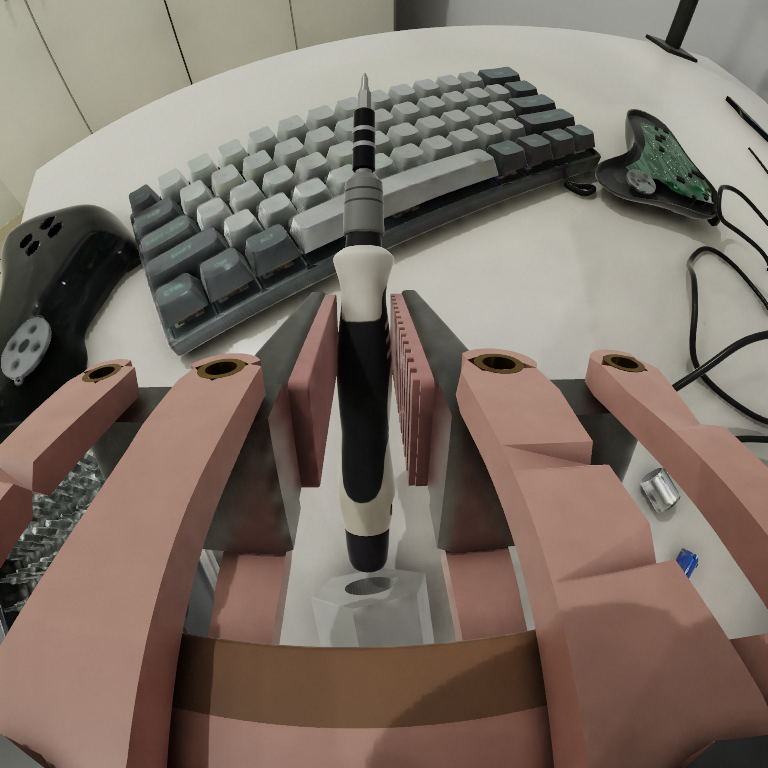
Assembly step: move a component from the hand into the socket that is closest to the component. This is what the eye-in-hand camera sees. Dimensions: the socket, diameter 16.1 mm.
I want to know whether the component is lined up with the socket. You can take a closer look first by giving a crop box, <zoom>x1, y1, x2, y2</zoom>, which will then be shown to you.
<zoom>240, 420, 490, 670</zoom>
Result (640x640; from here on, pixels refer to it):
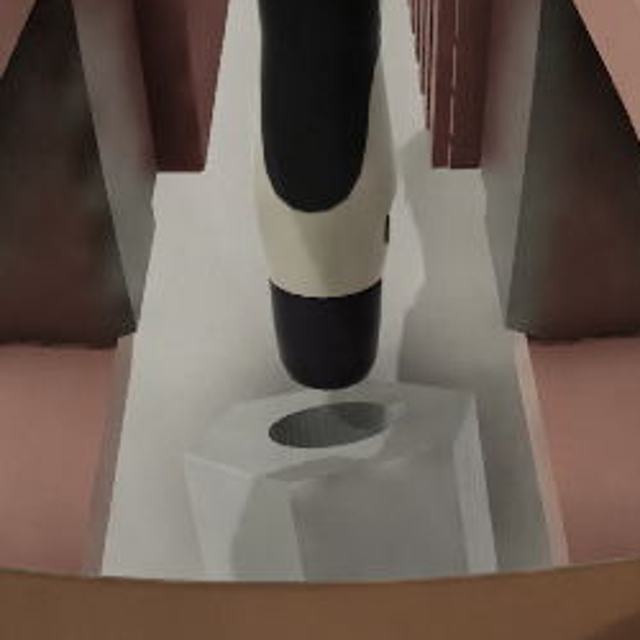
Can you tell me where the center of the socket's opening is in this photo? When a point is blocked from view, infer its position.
x=332, y=424
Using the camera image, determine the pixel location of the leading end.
x=328, y=376
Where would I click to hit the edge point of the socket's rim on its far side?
x=329, y=404
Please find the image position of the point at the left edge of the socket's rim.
x=266, y=432
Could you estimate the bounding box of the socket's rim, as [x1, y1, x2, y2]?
[268, 402, 396, 448]
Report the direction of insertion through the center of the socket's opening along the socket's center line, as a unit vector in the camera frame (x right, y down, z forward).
[0.14, 0.98, -0.16]
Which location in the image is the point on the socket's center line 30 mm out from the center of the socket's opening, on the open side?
x=296, y=187
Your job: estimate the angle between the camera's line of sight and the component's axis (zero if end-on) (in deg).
57
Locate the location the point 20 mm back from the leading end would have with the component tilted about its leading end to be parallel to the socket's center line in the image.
x=304, y=220
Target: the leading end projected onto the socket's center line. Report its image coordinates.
x=325, y=381
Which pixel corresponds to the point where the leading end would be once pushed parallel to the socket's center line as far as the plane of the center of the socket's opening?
x=335, y=418
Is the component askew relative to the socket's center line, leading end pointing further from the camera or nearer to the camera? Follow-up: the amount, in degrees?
16° further
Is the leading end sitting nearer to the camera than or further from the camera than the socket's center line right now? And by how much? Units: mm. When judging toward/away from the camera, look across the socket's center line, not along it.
2 mm further
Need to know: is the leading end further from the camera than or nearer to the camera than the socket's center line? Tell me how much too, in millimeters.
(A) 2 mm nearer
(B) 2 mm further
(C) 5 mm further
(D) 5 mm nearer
B
